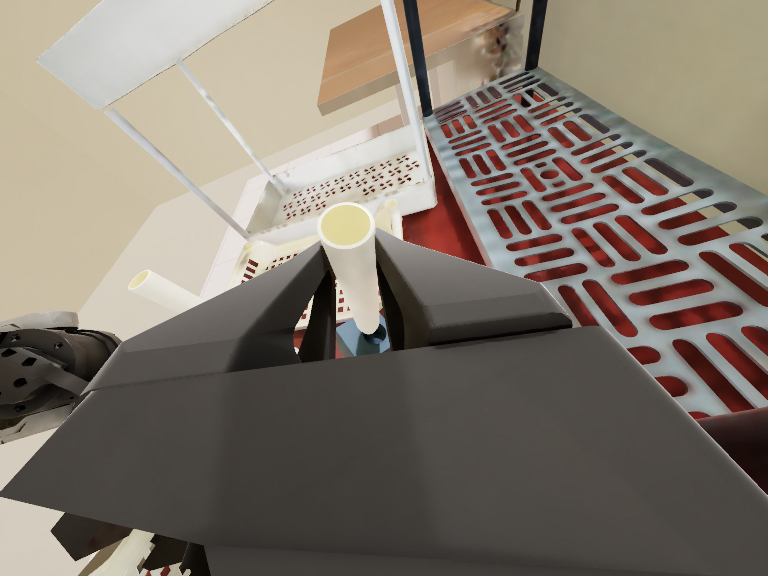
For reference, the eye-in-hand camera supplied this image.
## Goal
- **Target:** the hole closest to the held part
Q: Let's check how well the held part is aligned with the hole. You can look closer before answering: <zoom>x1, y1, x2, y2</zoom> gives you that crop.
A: <zoom>290, 260, 400, 370</zoom>
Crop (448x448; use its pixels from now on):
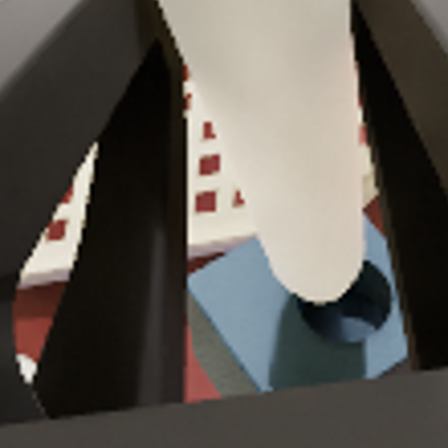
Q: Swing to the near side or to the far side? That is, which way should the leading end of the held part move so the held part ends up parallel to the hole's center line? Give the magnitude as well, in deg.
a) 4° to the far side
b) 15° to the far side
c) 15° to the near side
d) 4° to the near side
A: c
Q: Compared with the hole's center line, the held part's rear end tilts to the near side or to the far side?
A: near side
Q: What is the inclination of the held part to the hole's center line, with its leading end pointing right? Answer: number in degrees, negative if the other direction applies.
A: 4
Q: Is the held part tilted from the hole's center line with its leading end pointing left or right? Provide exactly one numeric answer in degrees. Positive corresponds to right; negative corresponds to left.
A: 4
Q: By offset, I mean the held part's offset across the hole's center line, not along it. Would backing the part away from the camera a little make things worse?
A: Yes
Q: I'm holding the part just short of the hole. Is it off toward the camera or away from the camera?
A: It's off away from the camera.
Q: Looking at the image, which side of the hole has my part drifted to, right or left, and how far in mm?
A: Left, 6 mm
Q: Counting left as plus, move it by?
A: -6 mm
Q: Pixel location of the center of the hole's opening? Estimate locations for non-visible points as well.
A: (345, 297)
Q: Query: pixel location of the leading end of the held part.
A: (321, 268)
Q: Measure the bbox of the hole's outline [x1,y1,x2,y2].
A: [296, 254, 393, 342]
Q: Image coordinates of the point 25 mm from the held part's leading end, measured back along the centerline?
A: (313, 237)
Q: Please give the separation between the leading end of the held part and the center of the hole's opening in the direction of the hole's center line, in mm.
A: 4 mm
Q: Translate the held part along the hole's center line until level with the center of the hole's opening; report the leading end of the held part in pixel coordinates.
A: (320, 277)
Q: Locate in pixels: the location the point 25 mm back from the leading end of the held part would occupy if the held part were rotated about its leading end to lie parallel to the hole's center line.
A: (324, 207)
